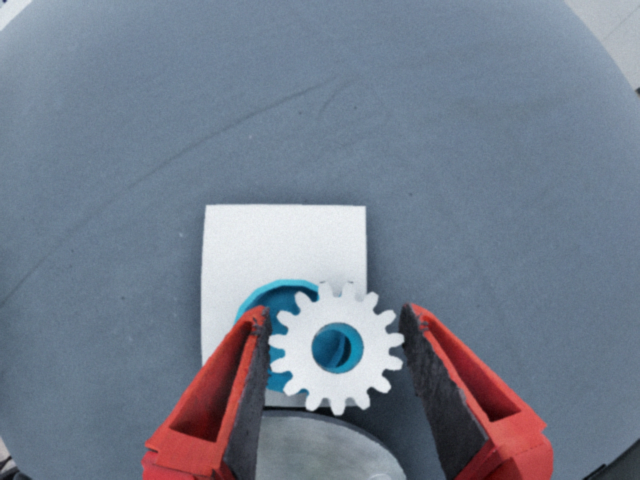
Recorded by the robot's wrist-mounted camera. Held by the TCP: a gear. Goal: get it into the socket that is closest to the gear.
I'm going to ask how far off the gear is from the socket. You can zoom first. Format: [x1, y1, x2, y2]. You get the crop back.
[160, 140, 500, 480]
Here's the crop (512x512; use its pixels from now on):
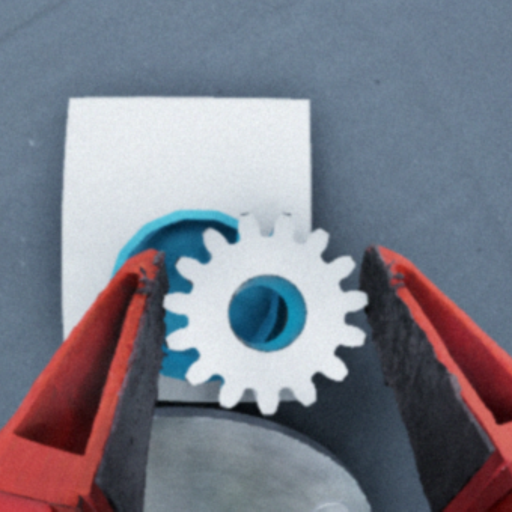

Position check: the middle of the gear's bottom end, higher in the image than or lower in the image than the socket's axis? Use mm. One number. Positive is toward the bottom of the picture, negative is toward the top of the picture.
2

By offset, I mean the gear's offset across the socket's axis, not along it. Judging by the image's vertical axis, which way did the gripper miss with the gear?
Down

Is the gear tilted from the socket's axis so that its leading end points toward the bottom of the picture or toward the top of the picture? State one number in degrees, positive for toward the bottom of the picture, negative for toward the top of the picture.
13.6

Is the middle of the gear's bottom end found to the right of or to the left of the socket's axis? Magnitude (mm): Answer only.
Right, 16 mm

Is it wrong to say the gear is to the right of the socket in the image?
No

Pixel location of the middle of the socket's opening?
(197, 299)

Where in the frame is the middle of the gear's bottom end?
(258, 314)

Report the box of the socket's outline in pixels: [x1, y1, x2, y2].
[118, 219, 279, 374]

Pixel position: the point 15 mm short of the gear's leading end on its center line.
(263, 313)

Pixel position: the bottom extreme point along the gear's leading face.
(259, 395)

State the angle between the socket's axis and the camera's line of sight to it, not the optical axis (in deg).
11.5°

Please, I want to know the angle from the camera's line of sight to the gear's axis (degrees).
4.1°

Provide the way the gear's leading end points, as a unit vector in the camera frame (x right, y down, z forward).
[-0.03, 0.38, 0.92]

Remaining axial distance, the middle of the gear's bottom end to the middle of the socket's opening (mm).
Hard to tell when looking along the axis: probably 1 to 14 mm. A side view would settle it.

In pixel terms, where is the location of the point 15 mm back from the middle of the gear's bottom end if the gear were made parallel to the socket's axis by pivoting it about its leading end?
(263, 329)

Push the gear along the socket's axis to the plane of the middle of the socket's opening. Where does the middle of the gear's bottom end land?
(255, 307)
